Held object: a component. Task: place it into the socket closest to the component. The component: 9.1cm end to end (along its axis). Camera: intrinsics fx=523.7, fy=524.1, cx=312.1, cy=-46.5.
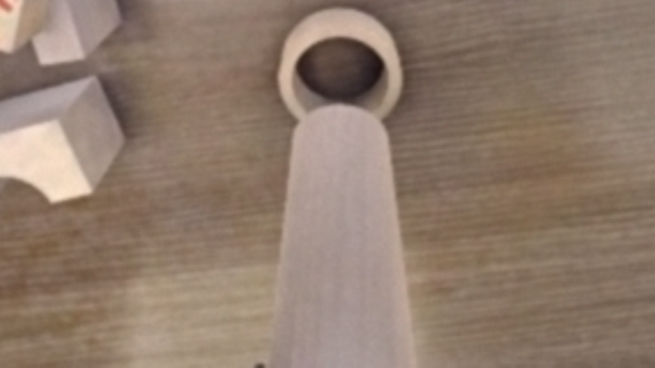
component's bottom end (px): [340, 142]
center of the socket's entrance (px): [340, 81]
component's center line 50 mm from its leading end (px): [341, 300]
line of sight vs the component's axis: 43°
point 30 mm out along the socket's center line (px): [341, 134]
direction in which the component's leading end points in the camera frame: [0.05, -0.40, 0.92]
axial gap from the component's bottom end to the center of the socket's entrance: 14.7 mm
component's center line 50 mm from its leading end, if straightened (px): [342, 279]
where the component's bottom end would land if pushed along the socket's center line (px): [339, 116]
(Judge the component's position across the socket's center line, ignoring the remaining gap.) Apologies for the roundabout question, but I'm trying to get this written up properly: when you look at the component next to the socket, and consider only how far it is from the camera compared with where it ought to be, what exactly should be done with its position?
Move it closer to the camera
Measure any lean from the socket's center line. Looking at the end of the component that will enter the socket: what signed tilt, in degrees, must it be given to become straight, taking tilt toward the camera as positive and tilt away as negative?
-8°
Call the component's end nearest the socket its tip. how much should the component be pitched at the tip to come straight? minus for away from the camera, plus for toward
-8°
